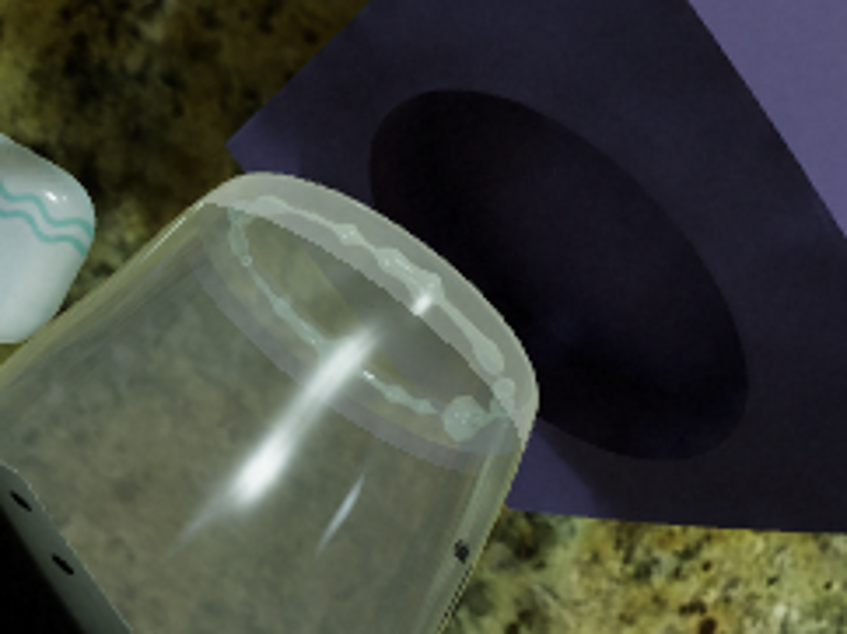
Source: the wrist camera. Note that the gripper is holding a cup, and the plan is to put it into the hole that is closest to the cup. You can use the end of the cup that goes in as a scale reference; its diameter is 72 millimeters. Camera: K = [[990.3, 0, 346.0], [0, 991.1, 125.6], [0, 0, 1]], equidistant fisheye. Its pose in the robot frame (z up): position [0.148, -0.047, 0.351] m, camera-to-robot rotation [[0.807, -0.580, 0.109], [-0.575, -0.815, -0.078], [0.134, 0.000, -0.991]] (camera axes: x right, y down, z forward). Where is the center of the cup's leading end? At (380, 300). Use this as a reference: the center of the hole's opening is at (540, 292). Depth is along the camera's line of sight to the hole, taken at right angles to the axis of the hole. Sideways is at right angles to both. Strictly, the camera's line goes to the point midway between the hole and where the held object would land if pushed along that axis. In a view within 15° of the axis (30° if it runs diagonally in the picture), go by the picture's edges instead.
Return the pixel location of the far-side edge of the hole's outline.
(462, 352)
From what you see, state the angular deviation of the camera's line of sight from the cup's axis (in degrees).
68.9
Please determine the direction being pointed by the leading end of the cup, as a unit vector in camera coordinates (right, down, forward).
[0.58, -0.67, 0.47]
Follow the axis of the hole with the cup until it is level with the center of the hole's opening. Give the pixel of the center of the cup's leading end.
(416, 267)
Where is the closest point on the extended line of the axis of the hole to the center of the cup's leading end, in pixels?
(501, 331)
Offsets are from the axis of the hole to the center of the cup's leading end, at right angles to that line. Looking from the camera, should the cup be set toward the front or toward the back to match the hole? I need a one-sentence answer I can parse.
It should be set toward the front.
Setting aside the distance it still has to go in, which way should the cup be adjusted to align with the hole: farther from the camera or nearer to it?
Nearer
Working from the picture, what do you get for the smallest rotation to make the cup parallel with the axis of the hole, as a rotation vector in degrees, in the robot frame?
[-4, -2, -10]
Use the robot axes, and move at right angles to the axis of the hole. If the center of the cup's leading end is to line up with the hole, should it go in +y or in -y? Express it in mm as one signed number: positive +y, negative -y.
-8.4
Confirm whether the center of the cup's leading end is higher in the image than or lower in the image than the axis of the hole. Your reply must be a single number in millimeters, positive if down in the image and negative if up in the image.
-17.3
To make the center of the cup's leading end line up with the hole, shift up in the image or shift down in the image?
down
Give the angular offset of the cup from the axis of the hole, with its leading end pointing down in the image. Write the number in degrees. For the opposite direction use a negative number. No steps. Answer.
-10.4
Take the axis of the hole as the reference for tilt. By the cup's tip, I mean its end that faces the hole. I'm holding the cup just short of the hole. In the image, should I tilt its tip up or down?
Down
